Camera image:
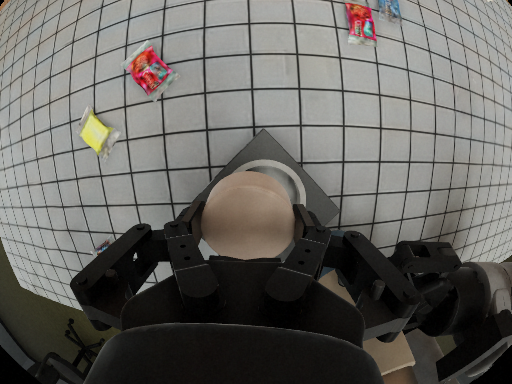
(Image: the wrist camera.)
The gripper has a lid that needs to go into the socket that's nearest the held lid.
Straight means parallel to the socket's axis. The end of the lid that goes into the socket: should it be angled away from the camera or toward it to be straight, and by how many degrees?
Away from the camera, 11°
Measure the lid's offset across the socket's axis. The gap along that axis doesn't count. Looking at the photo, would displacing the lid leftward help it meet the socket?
No
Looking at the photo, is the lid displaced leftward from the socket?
Yes
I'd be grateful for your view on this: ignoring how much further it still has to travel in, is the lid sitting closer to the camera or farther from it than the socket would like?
closer
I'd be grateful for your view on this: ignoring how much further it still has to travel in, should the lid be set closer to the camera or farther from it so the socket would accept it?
farther
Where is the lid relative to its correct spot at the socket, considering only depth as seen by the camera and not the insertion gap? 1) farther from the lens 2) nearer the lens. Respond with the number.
2
